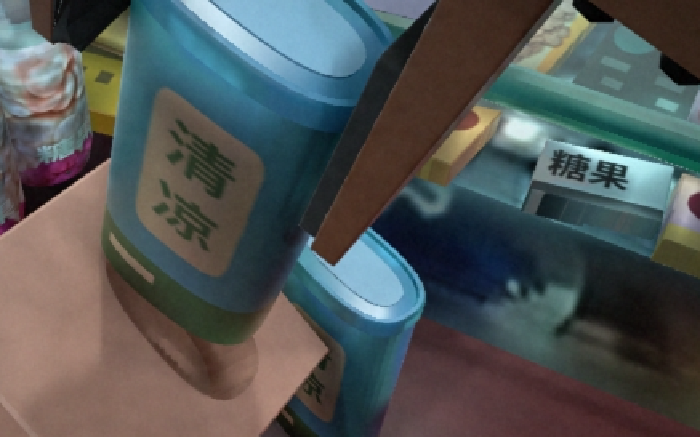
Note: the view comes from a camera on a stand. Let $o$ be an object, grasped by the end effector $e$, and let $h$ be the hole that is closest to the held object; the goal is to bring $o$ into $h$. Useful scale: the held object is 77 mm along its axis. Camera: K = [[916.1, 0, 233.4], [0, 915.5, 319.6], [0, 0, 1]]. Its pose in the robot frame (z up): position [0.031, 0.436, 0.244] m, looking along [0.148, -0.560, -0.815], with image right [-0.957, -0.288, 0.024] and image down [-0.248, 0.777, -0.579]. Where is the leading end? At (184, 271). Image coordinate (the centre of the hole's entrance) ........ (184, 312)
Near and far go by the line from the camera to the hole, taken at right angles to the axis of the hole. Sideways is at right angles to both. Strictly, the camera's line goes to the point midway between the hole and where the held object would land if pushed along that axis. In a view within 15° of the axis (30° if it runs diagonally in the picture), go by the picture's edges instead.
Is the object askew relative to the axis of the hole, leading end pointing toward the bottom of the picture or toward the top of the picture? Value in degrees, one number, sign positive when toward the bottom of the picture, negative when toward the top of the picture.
16
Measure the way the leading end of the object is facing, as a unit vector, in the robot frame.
[0.21, -0.12, -0.97]
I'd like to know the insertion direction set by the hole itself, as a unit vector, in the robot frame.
[0.57, 0.00, -0.82]
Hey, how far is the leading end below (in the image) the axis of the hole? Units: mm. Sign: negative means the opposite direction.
-7.1
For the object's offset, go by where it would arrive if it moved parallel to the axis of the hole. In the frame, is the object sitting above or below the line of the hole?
Above
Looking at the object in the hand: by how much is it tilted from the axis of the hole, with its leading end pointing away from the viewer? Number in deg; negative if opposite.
17
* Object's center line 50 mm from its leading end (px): (230, 124)
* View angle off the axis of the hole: 39°
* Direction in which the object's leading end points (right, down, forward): [-0.19, 0.42, 0.89]
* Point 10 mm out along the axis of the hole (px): (210, 295)
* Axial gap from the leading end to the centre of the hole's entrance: 7.5 mm
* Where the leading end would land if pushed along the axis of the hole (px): (166, 284)
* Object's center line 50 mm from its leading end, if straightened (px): (342, 158)
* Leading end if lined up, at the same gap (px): (203, 299)
